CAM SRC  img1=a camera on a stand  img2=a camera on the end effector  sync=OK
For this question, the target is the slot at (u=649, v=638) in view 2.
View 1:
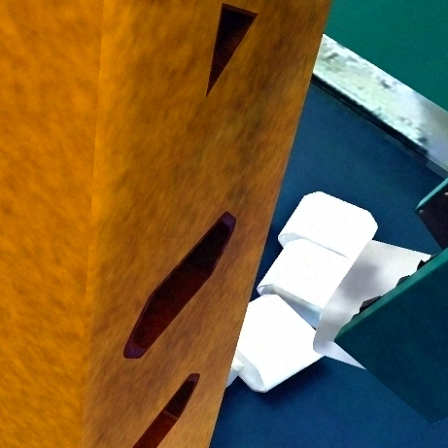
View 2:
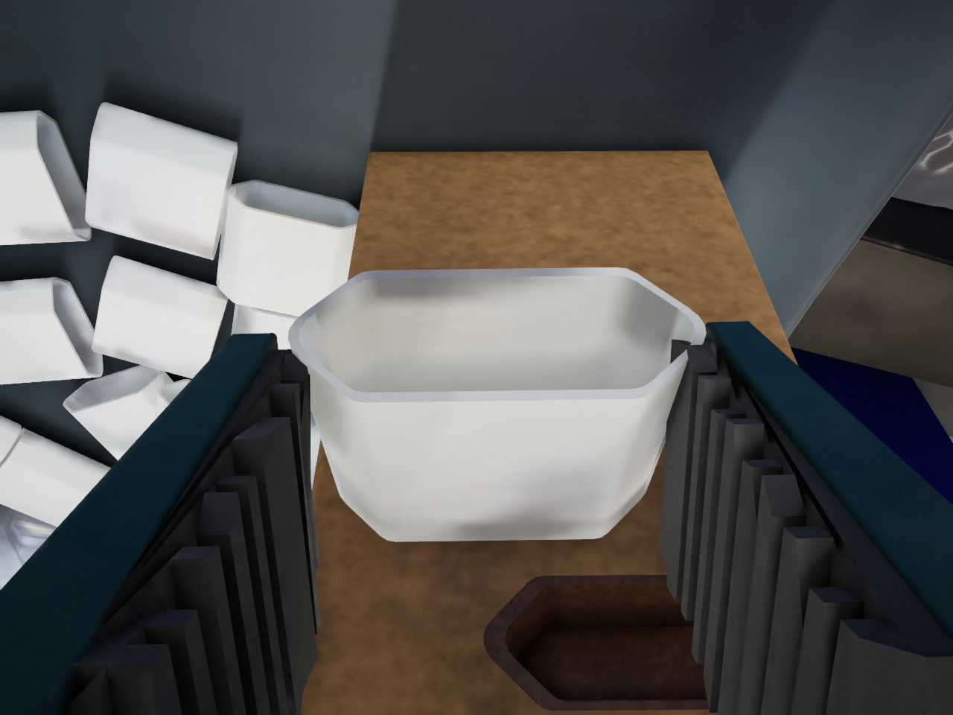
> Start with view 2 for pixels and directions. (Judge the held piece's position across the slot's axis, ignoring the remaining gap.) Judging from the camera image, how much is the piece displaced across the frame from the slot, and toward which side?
21.7 mm toward the left
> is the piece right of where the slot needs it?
no
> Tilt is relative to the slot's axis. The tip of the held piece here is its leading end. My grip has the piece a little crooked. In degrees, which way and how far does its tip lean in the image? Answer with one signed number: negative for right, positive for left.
3°
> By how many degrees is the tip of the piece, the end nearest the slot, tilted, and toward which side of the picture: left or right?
3° to the left
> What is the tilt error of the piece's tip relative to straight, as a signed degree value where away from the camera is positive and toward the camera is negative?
+14°
